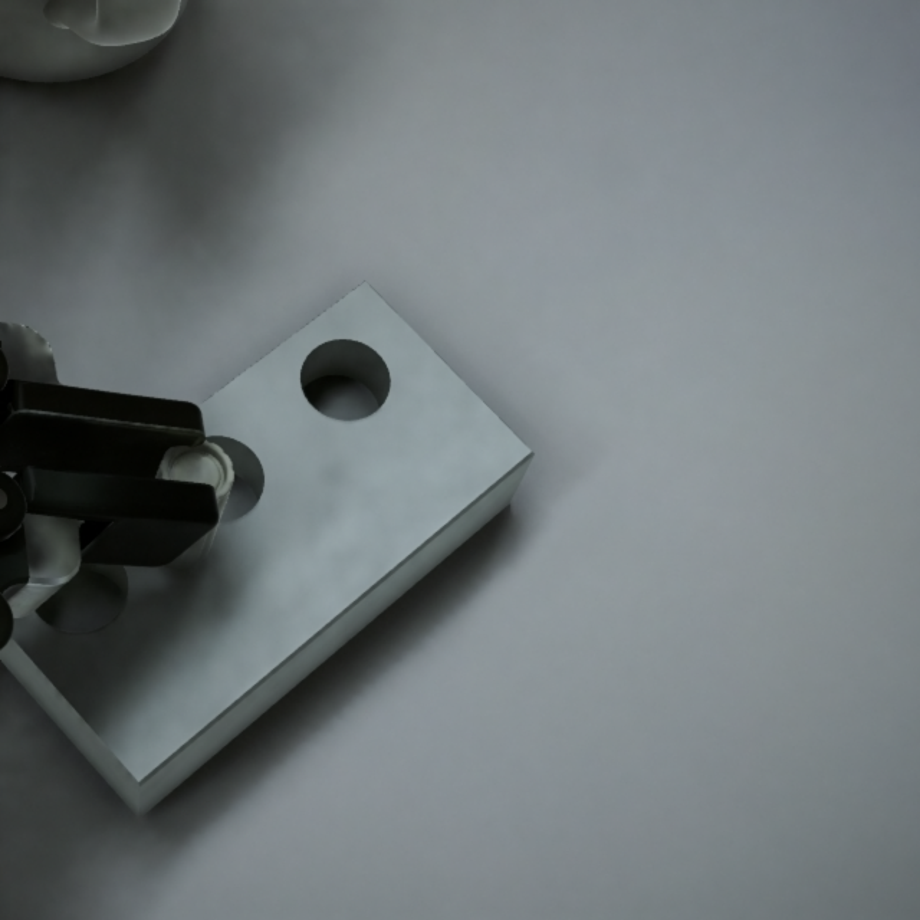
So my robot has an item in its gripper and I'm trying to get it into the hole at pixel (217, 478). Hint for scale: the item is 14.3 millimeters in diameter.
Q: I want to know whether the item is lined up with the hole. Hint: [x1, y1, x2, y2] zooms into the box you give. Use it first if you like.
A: [0, 300, 370, 670]
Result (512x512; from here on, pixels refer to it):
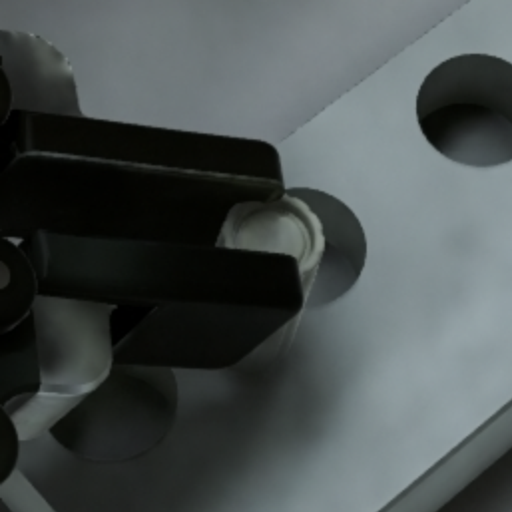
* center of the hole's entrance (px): [300, 247]
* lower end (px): [243, 326]
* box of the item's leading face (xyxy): [191, 279, 294, 373]
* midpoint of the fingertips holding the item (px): [254, 257]
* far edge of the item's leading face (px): [247, 280]
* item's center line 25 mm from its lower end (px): [270, 245]
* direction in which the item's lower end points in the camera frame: [-0.28, 0.45, 0.85]
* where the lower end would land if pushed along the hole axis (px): [242, 329]
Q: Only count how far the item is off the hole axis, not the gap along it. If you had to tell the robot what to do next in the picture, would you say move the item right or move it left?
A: I'd say move it right.
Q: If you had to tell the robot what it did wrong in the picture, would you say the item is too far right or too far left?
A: I'd say it's too far left.
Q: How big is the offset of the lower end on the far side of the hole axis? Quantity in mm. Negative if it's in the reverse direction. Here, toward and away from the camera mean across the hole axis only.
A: -13.1
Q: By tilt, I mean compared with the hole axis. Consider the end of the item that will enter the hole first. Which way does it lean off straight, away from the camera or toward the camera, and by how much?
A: Toward the camera, 5°
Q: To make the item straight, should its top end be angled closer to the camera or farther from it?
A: It should be angled closer to the camera.
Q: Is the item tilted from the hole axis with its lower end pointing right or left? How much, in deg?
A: left, 6 deg
